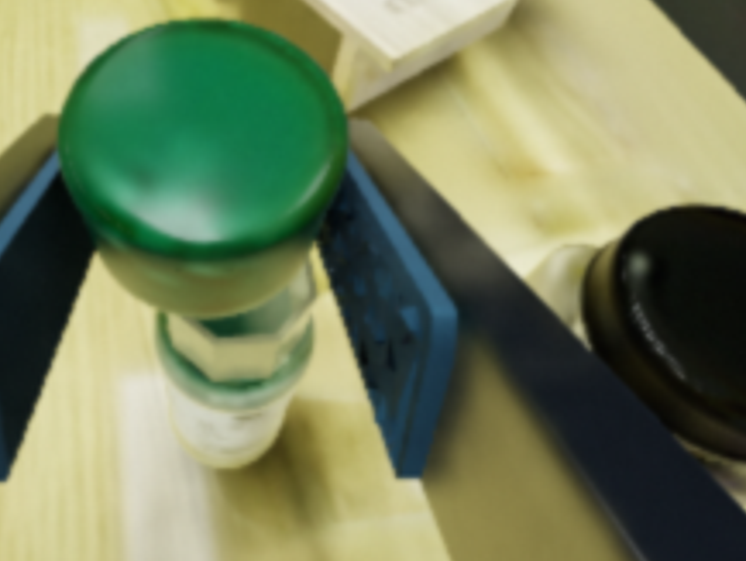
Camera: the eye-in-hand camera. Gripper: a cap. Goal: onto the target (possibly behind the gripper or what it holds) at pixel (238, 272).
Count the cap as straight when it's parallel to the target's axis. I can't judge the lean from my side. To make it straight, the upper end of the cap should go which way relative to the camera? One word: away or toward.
away

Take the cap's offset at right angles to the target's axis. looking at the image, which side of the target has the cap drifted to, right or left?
left

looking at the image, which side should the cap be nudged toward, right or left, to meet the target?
right
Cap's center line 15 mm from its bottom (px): [203, 156]
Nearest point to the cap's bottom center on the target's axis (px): [245, 212]
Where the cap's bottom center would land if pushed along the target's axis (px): [204, 270]
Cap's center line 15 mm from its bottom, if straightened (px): [204, 148]
